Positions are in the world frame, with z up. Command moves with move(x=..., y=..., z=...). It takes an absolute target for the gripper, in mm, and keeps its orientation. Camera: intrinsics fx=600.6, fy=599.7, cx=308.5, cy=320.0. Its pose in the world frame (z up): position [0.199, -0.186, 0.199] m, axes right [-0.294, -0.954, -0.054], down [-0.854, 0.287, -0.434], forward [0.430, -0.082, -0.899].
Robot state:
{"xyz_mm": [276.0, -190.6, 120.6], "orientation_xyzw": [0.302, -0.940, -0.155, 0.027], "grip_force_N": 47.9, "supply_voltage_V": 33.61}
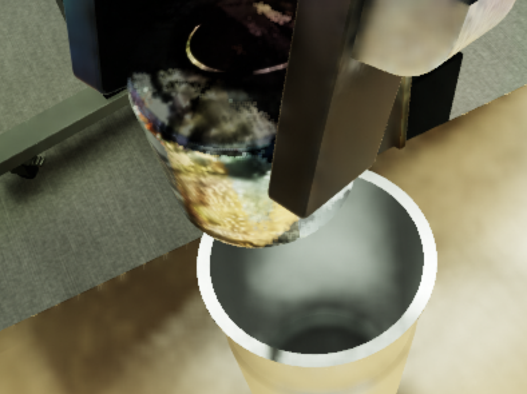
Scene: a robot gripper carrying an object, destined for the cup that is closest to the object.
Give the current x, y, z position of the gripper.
[276.0, -190.6, 120.6]
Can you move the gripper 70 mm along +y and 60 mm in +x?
move(x=336.0, y=-120.6, z=120.6)
